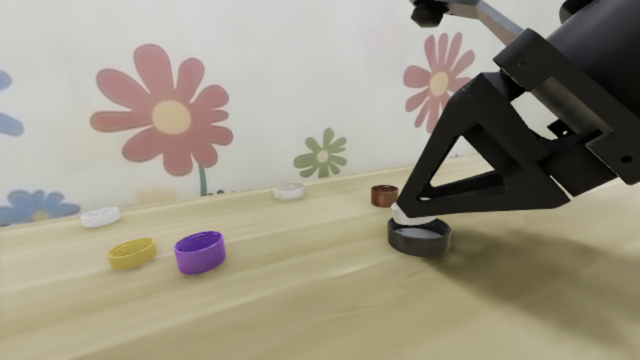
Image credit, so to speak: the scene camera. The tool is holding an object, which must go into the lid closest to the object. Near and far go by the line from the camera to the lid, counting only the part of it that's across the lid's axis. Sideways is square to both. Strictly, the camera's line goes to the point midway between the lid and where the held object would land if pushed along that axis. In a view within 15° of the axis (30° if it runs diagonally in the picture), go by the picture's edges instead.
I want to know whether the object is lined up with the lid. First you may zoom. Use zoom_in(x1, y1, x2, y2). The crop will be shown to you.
zoom_in(350, 150, 480, 280)
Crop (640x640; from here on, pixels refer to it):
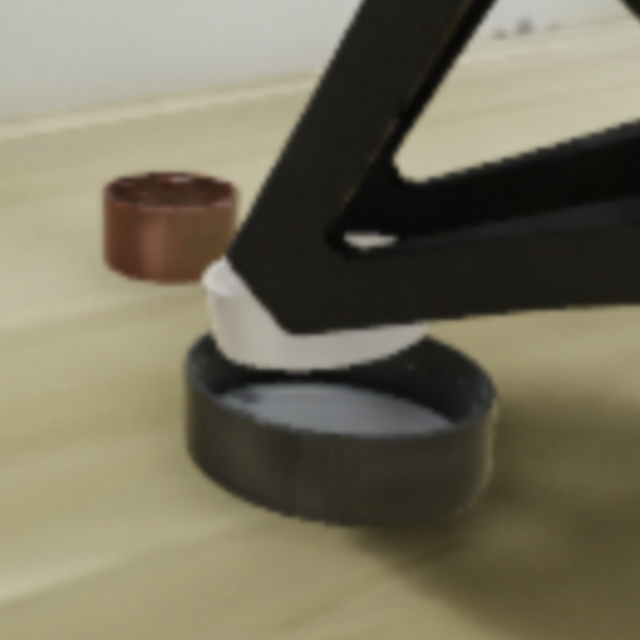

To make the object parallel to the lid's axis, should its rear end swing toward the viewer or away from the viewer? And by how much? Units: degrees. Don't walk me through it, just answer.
toward, 2°

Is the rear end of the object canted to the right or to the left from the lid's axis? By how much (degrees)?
left, 11°

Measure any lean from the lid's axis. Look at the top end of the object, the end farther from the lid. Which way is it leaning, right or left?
Left

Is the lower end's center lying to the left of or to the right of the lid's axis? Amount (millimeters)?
left, 2.1 mm

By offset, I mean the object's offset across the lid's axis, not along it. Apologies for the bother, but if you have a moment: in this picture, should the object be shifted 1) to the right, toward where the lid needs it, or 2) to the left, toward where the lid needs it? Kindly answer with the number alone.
1

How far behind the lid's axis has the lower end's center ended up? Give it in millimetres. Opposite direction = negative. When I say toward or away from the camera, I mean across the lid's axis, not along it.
+0.4

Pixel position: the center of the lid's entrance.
[333, 369]

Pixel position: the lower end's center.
[319, 333]

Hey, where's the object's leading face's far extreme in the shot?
[322, 300]

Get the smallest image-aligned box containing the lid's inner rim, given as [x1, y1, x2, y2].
[192, 316, 486, 435]

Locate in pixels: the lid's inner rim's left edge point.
[191, 355]

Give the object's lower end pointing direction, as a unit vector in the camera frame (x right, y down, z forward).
[0.23, 0.96, 0.14]

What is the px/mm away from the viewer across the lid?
2.8

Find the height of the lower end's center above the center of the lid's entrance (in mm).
5.4 mm

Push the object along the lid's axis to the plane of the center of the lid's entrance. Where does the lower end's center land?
[318, 367]
